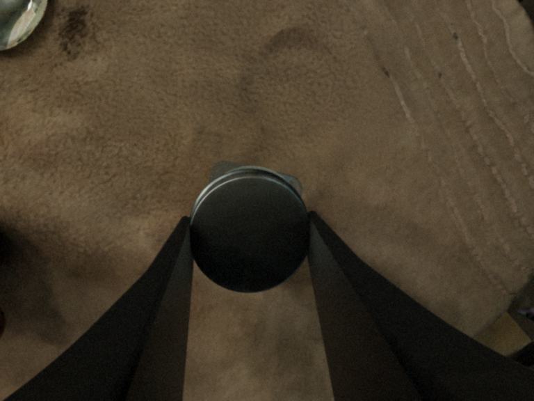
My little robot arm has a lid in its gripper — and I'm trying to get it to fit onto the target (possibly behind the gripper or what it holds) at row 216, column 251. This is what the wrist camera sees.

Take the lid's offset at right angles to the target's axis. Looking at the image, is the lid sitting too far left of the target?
Yes
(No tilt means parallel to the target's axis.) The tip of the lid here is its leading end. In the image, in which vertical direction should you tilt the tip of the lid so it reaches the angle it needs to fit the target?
Down
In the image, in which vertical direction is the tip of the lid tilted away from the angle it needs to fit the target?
Up
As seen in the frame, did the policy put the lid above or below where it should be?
Below
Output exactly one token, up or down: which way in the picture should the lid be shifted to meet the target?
up
